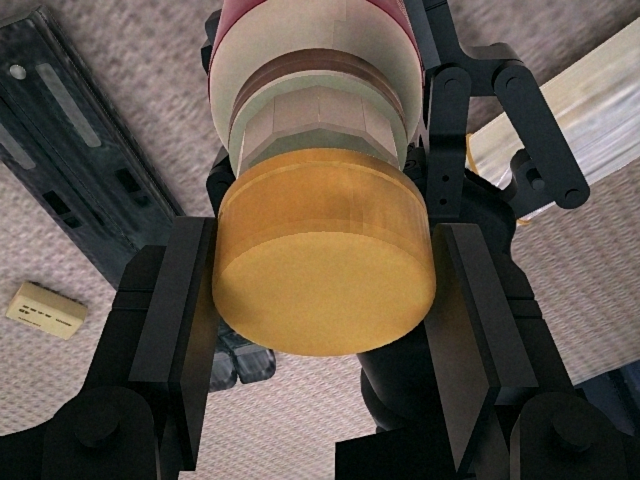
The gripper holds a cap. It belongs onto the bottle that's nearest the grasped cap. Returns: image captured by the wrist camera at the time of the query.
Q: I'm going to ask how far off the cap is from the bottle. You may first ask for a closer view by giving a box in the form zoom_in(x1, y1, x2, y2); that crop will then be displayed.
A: zoom_in(180, 80, 470, 370)
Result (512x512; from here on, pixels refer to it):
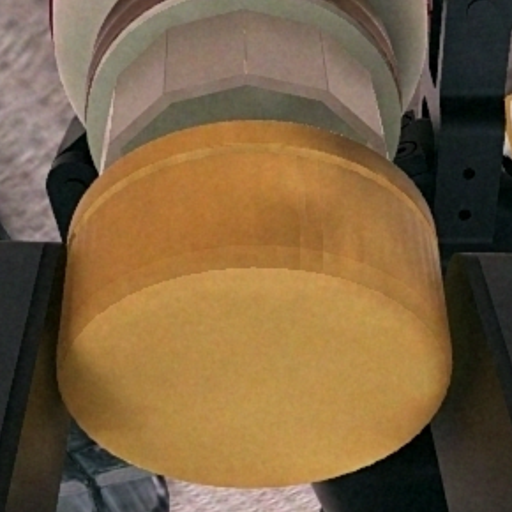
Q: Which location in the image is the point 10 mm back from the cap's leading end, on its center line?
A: (253, 330)
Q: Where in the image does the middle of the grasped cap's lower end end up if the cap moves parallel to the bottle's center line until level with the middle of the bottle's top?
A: (250, 213)
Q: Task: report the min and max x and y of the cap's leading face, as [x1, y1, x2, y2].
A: [67, 119, 436, 364]
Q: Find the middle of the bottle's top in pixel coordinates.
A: (246, 202)
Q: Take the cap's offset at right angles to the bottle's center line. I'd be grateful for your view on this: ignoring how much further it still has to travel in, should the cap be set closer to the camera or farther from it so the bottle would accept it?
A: closer
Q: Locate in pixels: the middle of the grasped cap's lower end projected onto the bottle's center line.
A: (248, 247)
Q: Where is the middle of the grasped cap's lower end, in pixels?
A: (252, 258)
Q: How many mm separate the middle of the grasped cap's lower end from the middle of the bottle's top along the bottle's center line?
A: 7.7 mm
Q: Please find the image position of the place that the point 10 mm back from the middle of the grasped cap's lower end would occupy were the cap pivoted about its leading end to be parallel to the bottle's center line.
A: (254, 323)
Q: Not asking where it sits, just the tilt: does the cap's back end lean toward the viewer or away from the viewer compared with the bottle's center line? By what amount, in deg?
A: 6.7° away
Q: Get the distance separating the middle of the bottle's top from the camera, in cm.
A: 11.9 cm
